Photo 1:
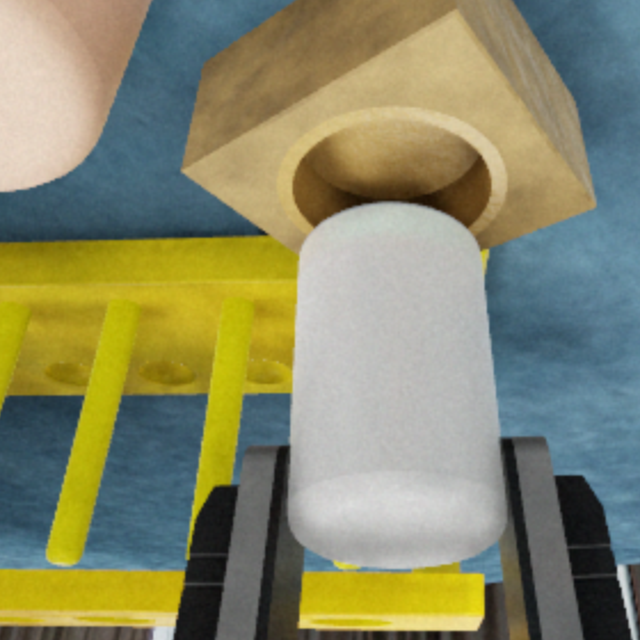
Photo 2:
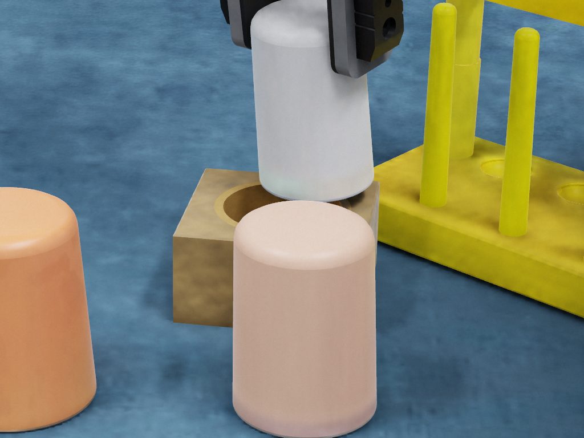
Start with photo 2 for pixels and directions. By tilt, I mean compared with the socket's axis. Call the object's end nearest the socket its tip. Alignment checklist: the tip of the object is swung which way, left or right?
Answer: right

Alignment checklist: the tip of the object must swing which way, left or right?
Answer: left

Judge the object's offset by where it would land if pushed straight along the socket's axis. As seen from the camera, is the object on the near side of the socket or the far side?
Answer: far

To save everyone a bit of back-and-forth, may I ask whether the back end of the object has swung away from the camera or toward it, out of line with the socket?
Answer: Toward

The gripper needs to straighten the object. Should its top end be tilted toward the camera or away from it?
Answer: away

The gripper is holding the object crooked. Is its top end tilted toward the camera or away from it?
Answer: toward

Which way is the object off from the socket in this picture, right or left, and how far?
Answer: Right, 10.3 mm

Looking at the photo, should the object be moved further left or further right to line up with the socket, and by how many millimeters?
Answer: Further left, 10.3 mm

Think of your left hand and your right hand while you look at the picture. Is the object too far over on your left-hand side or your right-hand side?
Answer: It's too far over on the right-hand side.
